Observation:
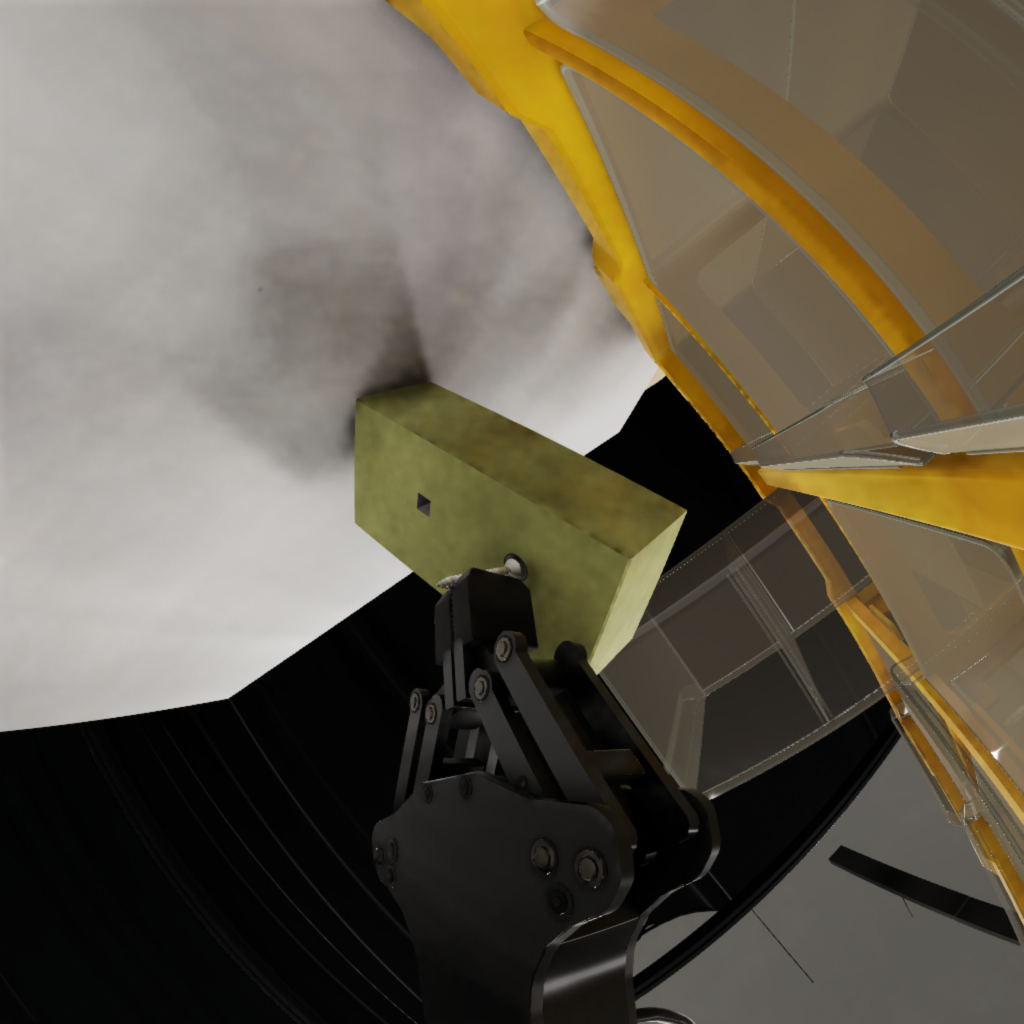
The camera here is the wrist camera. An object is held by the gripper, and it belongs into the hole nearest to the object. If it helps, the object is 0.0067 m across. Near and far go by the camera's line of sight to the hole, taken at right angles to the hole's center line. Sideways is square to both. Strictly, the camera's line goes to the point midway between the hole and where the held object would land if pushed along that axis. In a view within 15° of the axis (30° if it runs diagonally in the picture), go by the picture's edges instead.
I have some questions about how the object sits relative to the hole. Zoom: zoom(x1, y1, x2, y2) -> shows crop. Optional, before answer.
zoom(410, 520, 560, 670)
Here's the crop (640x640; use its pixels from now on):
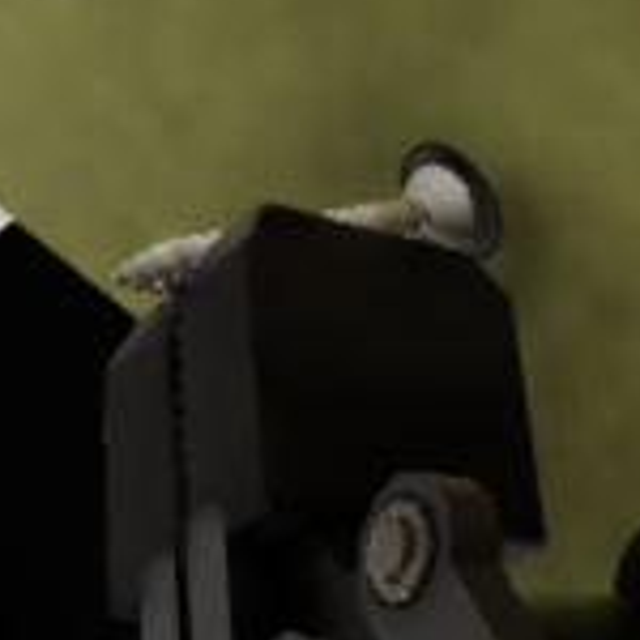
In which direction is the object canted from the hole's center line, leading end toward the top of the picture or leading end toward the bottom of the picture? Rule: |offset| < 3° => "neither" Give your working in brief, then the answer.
Leading end at (442, 216)
20 mm back along its center line: (190, 264)
If it were straight, that would be at (218, 355)
The difference has a component of 92.5 px toward the top of the picture
At about 17.47 px/mm, that's 92.5 / 17.47 = 5.3 mm
Its rear end leans asin(5.3 / 20) = 15° that way, so its leading end points toward the bottom of the picture
=> Down
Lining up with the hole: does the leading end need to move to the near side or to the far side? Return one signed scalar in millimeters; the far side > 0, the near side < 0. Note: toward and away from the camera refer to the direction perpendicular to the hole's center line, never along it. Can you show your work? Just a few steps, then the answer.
Leading end at (442, 216), hole at (450, 203)
Gap along the axis ≈ 3.1 mm
Pushed straight in, it lands at (474, 197)
Its miss has a component of 23.7 px to the near side
Scale that way ≈ 10.26 px/mm
Offset = 23.7 / 10.26 = 2.3 mm
=> +2.3
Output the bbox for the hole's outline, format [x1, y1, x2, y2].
[403, 147, 497, 259]
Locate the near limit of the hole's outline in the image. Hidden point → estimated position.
(485, 181)
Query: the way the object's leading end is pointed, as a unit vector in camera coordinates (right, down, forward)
[0.72, -0.06, 0.69]
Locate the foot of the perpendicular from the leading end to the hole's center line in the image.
(418, 222)
